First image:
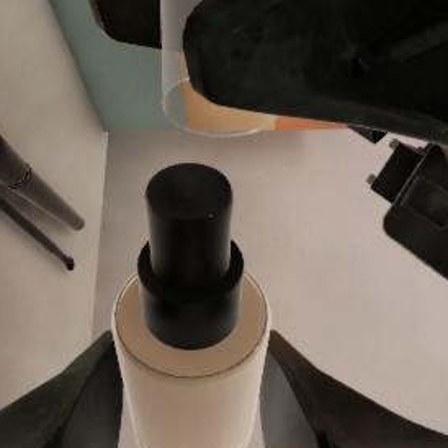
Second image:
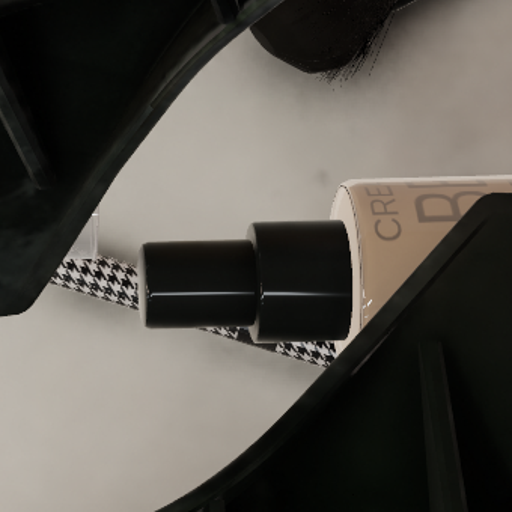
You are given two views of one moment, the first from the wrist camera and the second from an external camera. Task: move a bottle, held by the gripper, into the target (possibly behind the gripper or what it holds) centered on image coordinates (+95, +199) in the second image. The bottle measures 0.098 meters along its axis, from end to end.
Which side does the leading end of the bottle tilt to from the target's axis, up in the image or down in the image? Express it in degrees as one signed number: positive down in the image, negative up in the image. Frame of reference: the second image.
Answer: +2
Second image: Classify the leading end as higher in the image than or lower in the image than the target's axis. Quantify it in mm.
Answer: 16 mm lower
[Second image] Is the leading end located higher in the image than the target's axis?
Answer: No
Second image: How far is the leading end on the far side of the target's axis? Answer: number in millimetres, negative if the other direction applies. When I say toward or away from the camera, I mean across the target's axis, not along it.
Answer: +1
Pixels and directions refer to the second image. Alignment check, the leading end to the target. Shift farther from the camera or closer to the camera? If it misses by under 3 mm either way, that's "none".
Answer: none
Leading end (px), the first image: [189, 187]
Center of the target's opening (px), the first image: [221, 103]
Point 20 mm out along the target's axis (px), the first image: [218, 185]
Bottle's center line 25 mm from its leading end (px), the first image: [190, 274]
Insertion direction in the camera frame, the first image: [0.02, -0.71, -0.70]
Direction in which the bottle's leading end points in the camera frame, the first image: [0.02, -0.68, -0.73]
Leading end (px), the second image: [140, 285]
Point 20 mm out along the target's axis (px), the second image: [203, 200]
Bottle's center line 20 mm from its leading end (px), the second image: [248, 282]
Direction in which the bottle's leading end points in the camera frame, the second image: [-1.00, 0.03, -0.05]
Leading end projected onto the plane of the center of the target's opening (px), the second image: [94, 285]
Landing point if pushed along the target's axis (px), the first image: [188, 148]
